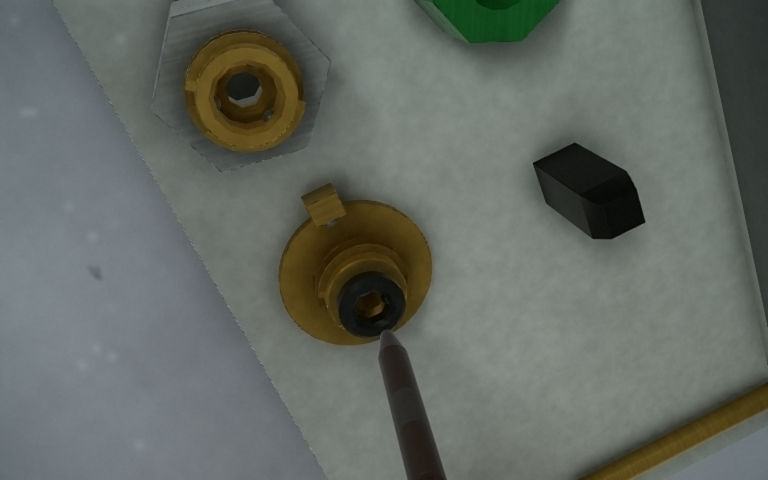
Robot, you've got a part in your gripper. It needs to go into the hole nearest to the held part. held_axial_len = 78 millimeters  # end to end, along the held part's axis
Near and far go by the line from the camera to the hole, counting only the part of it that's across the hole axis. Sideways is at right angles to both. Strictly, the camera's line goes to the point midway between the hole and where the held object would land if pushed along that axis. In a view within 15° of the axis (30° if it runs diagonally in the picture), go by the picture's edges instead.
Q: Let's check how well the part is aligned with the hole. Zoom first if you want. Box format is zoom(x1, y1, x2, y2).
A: zoom(340, 260, 500, 420)
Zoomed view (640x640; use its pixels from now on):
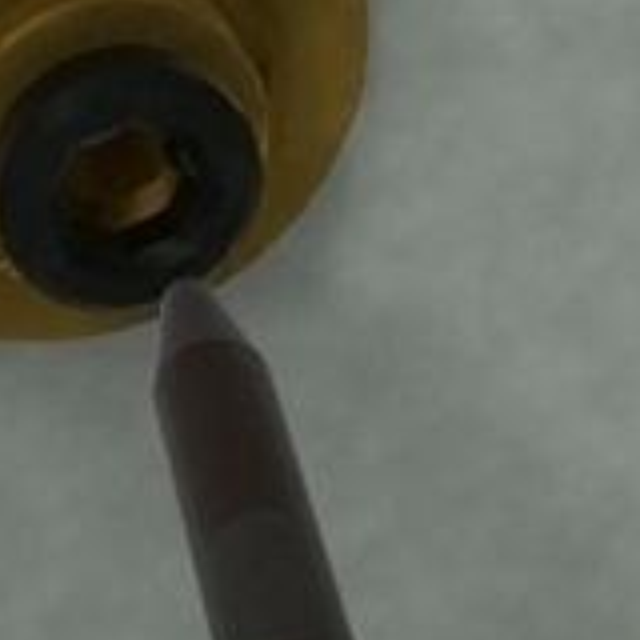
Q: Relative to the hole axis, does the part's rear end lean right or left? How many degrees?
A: Left, 6 degrees
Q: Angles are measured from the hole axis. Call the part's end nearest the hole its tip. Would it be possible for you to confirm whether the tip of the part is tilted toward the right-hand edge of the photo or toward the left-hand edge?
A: It is tilted toward the right-hand edge.
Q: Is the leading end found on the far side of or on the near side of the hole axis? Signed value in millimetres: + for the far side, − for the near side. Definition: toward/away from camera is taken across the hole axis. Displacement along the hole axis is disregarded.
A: 7.2
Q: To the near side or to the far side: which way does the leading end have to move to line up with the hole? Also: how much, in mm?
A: Near side, 7.2 mm
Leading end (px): [187, 298]
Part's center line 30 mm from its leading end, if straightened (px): [314, 547]
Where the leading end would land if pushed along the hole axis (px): [180, 283]
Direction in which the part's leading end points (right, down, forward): [-0.14, -0.42, 0.90]
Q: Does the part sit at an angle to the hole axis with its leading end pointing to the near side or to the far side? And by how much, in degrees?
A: Near side, 1 degree
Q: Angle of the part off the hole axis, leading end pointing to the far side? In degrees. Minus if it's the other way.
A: -1
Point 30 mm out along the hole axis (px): [253, 436]
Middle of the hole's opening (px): [133, 200]
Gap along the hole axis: 2.1 mm
